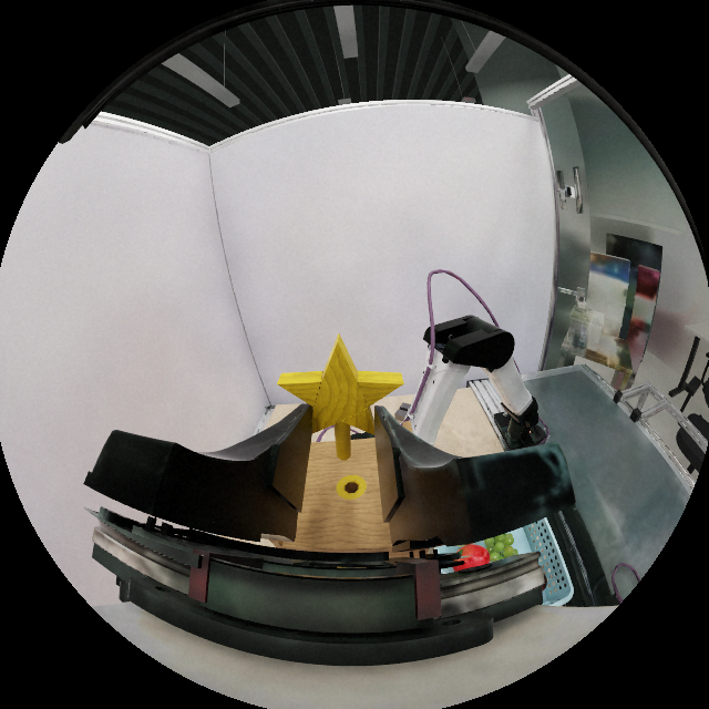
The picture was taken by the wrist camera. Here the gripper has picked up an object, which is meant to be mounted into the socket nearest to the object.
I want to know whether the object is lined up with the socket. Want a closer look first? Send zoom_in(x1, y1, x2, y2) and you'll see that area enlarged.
zoom_in(290, 400, 410, 520)
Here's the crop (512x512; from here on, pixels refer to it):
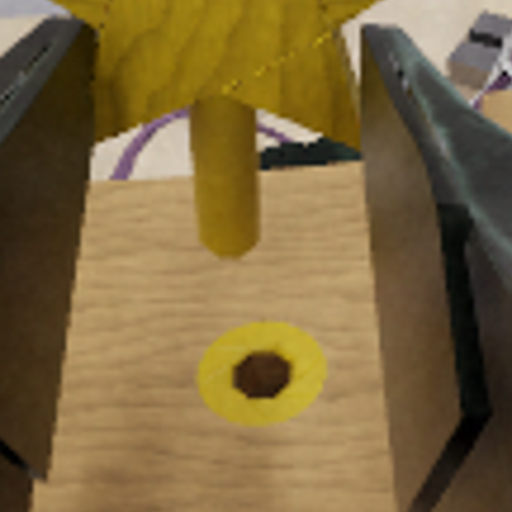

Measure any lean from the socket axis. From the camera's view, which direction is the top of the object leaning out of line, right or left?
Right

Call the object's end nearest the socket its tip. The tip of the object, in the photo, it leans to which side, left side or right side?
left

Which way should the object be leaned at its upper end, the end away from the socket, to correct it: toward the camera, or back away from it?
Back away from it

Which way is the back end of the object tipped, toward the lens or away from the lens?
Toward the lens

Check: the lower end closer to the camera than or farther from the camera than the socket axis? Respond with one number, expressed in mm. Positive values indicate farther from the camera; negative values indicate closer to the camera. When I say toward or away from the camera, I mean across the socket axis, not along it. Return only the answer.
4.4

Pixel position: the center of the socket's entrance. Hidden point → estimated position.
(261, 372)

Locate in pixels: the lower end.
(230, 241)

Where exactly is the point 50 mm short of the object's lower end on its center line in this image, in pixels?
(217, 17)

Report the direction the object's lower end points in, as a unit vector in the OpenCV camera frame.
[0.01, 0.87, 0.49]

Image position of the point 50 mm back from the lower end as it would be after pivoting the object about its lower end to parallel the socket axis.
(169, 7)

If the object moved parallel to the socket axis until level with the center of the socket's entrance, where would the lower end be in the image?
(260, 353)

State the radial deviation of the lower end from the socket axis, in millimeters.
4.5 mm
